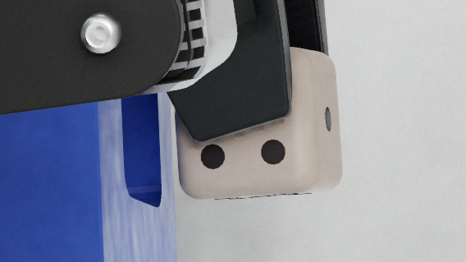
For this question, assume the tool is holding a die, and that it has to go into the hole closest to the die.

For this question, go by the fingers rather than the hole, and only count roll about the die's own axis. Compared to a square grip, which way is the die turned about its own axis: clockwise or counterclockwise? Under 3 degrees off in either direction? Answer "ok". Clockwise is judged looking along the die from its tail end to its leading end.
ok
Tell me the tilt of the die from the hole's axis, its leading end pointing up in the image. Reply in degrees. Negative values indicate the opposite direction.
-0.3
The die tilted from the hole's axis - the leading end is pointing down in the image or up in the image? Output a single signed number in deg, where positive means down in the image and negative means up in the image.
0.3
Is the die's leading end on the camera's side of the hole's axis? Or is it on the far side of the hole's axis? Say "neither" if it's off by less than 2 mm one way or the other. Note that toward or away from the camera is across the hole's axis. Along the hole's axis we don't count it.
neither
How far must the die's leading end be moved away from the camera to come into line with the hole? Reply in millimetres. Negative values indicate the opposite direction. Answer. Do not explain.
-0.9
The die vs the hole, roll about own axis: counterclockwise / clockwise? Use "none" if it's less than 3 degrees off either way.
counterclockwise
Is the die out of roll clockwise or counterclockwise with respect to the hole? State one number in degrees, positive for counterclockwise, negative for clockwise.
5.2
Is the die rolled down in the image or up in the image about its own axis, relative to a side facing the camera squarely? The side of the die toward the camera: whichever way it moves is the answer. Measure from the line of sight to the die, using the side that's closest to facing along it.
up
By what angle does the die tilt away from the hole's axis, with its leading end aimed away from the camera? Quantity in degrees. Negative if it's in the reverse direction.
3.4
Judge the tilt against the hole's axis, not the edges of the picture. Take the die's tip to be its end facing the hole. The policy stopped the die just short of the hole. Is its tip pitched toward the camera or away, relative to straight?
Its tip is pitched away from the camera.
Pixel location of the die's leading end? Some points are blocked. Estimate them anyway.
(189, 130)
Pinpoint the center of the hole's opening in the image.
(140, 119)
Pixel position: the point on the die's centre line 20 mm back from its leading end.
(281, 122)
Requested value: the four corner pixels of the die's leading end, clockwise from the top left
(167, 62), (201, 67), (210, 195), (176, 195)
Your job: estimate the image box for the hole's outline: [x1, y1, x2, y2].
[117, 24, 162, 210]
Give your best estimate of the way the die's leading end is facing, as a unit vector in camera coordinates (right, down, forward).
[-0.97, 0.08, 0.24]
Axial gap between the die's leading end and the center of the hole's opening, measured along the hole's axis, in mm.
10.0 mm
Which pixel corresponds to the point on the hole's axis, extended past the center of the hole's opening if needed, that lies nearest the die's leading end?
(187, 115)
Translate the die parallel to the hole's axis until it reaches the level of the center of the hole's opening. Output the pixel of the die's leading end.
(142, 133)
